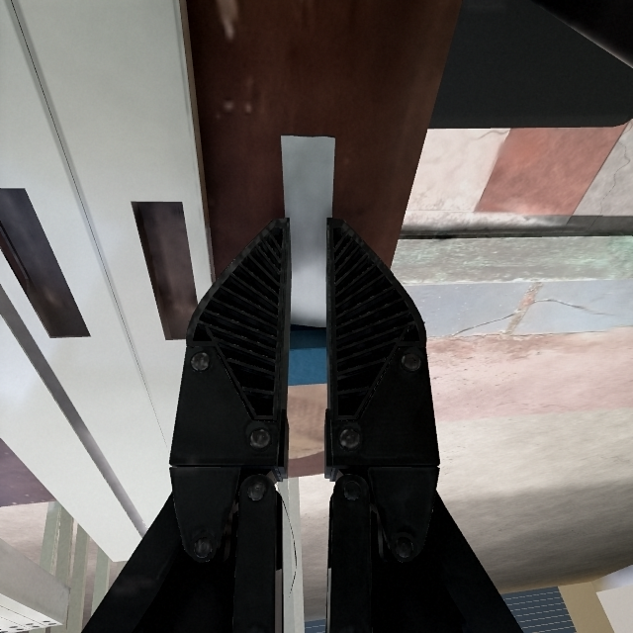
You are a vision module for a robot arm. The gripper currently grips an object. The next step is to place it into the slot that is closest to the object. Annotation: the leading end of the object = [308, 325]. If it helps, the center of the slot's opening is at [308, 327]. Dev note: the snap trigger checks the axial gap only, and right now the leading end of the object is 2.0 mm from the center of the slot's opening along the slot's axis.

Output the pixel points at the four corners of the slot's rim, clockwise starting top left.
[288, 326], [327, 324], [328, 329], [288, 331]
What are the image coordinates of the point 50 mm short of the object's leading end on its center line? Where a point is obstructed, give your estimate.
[308, 217]
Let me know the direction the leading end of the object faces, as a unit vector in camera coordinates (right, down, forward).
[-0.01, 0.66, 0.75]
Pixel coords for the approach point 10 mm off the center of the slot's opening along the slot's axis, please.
[310, 310]
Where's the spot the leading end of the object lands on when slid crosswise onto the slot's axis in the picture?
[308, 324]
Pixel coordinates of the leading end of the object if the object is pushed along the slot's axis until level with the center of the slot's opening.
[308, 328]
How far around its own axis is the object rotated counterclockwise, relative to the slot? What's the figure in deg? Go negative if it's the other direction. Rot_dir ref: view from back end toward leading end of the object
-13
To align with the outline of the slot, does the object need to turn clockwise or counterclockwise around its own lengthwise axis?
counterclockwise
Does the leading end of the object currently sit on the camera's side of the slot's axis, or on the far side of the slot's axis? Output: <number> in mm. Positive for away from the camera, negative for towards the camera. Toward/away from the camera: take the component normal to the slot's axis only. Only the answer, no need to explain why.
-0.4
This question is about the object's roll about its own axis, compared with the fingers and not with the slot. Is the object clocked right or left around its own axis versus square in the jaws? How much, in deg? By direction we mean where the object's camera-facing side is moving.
left, 6 deg
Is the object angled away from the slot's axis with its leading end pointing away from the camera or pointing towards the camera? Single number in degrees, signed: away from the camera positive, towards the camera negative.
1
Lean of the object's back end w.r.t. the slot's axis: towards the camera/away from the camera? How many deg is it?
towards, 1 deg
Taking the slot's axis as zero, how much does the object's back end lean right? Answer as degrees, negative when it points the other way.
-4
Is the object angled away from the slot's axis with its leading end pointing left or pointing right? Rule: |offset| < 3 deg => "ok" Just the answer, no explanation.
right
